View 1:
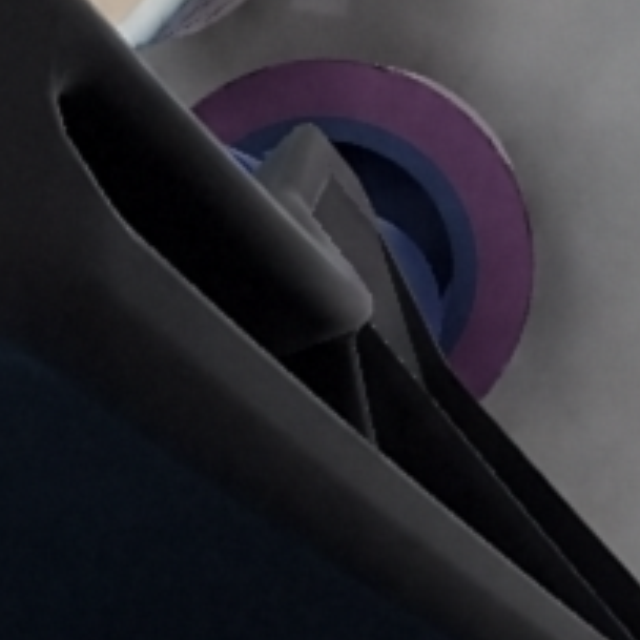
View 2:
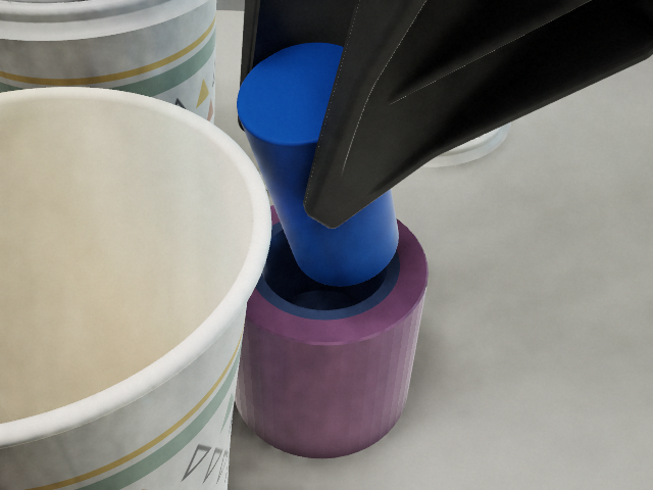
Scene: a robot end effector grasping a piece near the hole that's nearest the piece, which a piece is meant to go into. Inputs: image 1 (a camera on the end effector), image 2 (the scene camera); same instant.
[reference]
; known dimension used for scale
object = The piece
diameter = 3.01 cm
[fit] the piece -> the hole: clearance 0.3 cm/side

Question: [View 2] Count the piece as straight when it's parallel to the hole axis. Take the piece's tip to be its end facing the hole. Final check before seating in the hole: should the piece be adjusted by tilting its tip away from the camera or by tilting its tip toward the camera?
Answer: It should be adjusted by tilting its tip 14° toward the camera.

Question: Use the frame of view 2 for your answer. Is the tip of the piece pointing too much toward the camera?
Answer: No

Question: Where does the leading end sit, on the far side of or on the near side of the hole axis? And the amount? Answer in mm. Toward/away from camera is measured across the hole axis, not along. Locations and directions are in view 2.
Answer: 3.2 mm to the far side

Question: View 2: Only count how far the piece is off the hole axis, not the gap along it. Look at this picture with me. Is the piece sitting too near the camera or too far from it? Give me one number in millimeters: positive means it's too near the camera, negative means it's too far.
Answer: -3.2 mm

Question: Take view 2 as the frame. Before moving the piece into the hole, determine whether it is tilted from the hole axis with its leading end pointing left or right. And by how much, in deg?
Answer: 11° right

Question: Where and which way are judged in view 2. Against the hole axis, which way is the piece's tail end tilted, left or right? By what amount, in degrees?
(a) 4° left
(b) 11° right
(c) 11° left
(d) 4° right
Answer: c
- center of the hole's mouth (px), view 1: (322, 267)
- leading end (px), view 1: (333, 316)
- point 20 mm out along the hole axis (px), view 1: (303, 288)
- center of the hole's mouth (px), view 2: (324, 261)
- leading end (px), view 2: (345, 240)
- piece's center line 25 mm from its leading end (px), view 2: (330, 186)
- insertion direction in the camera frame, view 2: [-0.03, 0.72, 0.69]
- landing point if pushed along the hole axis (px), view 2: (344, 254)
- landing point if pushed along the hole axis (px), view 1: (338, 310)

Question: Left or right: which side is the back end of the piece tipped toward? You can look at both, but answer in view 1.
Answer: Left

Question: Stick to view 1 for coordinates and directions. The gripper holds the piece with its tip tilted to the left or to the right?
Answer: The tip is tilted to the right.
